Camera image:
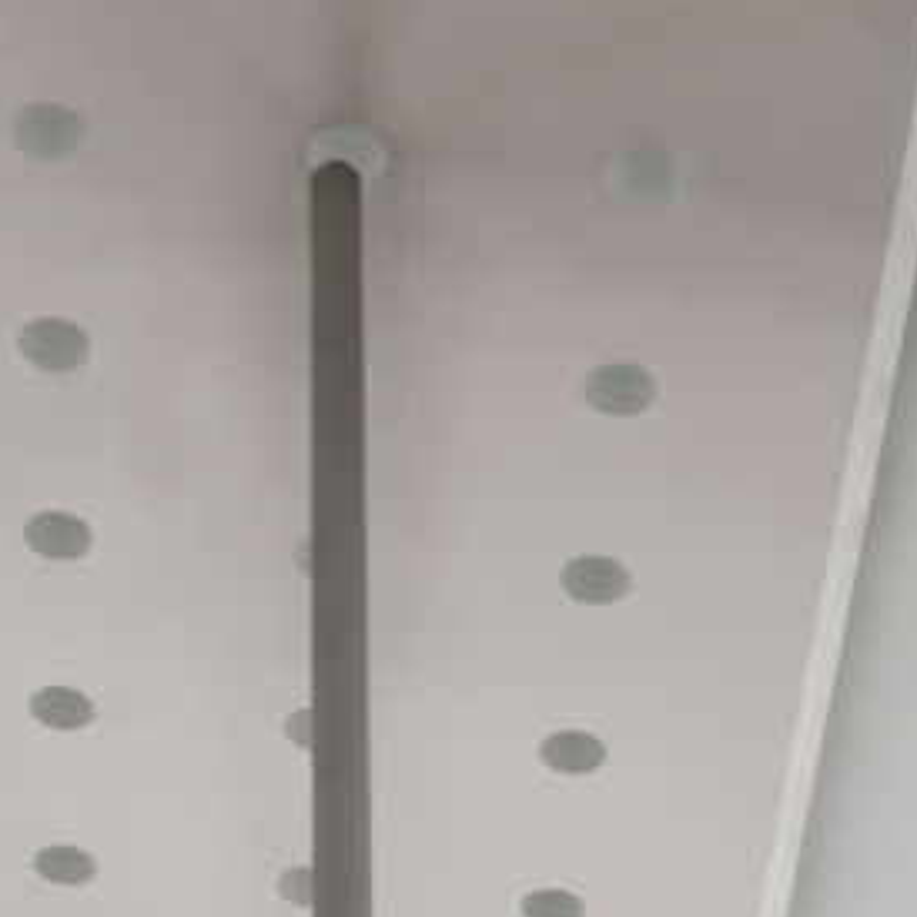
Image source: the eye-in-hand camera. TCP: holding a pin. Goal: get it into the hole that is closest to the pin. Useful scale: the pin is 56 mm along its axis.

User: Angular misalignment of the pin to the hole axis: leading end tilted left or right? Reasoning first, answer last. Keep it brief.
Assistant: Leading end at (335, 169)
30 mm back along its center line: (342, 889)
If it were straight, that would be at (229, 879)
The difference has a component of 112.7 px right
At about 35.56 px/mm, that's 112.7 / 35.56 = 3.2 mm
Its tail end leans asin(3.2 / 30) = 6° that way, so its leading end points left
So: Left
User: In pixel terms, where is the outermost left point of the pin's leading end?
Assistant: (309, 167)
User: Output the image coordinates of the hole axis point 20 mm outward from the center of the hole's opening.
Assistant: (280, 599)
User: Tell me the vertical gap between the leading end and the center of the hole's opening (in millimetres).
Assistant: 0.8 mm
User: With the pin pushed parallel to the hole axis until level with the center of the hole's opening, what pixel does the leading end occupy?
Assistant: (337, 153)
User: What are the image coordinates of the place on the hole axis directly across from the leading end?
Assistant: (343, 170)
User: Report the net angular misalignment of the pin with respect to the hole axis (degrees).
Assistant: 6°
